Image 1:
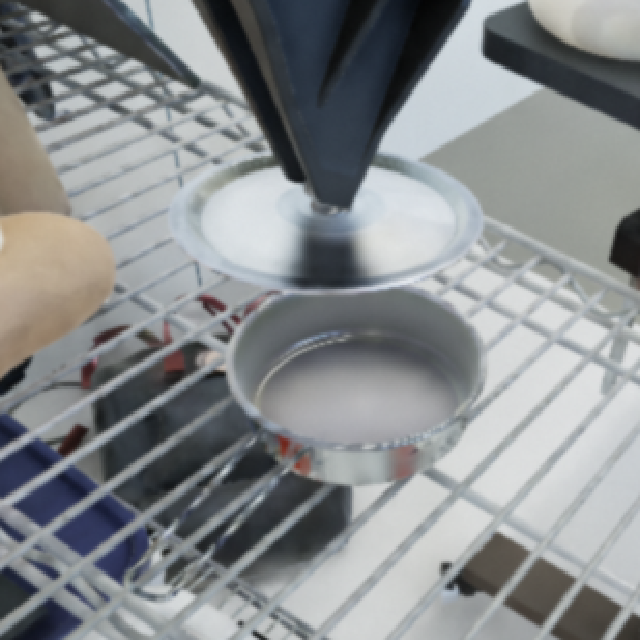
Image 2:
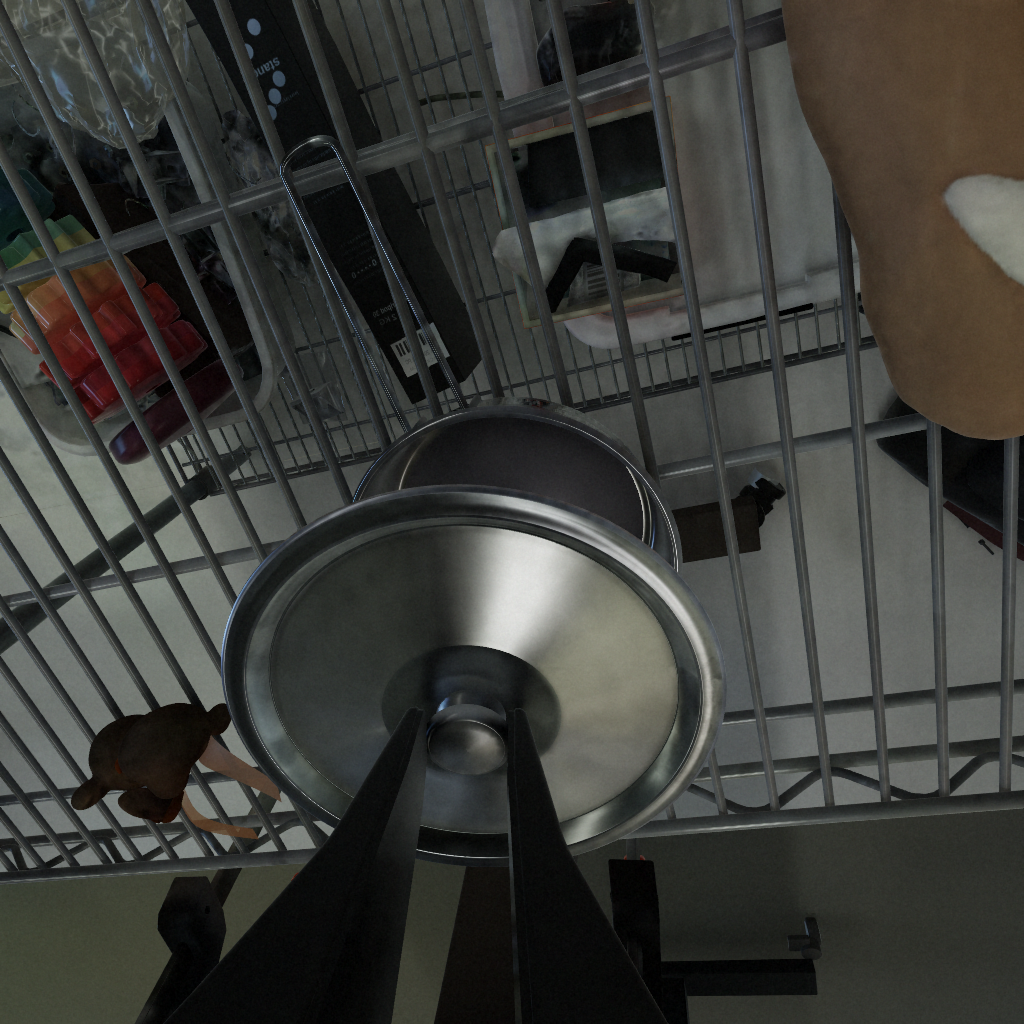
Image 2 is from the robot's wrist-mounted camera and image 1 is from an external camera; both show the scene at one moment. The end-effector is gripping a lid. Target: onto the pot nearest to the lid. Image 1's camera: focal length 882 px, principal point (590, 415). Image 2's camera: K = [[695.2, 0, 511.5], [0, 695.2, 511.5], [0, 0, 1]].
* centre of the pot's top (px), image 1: (360, 353)
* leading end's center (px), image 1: (332, 219)
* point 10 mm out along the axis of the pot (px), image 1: (360, 334)
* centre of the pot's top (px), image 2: (508, 571)
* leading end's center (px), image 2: (473, 697)
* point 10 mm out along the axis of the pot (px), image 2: (503, 590)
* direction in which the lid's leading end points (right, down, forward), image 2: [0.04, -0.48, 0.87]
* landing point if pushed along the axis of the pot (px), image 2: (513, 545)
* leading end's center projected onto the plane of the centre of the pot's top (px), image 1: (339, 359)

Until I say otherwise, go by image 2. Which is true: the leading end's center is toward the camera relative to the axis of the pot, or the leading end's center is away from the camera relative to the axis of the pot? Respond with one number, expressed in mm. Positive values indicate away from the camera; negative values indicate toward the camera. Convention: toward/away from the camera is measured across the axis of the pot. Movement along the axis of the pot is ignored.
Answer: -8.6

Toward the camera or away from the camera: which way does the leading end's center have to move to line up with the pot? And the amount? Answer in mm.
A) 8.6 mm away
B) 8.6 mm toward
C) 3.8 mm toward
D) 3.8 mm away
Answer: A

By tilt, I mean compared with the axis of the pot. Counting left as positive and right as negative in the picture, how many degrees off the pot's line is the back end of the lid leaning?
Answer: -6°

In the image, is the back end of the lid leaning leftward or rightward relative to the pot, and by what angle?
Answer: Rightward, 6°

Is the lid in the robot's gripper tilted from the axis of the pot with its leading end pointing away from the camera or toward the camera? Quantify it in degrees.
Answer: toward, 1°
